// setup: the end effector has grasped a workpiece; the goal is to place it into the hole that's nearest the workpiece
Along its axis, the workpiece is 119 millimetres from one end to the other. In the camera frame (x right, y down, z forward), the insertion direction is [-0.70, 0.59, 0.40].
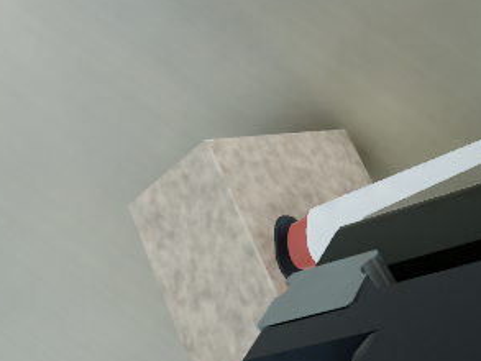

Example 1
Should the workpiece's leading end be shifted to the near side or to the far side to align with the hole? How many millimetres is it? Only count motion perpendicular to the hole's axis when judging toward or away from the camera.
far side, 6.3 mm
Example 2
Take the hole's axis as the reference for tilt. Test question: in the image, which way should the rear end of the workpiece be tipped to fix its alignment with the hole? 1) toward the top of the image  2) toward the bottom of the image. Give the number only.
1
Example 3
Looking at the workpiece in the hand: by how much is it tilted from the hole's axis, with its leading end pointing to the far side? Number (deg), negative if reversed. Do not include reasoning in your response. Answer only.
-3.4
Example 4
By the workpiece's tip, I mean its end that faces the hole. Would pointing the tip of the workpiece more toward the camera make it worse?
Yes
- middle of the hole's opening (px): x=300, y=253
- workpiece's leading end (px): x=299, y=248
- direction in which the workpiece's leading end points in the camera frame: [-0.83, 0.42, 0.38]
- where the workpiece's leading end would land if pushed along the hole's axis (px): x=283, y=259
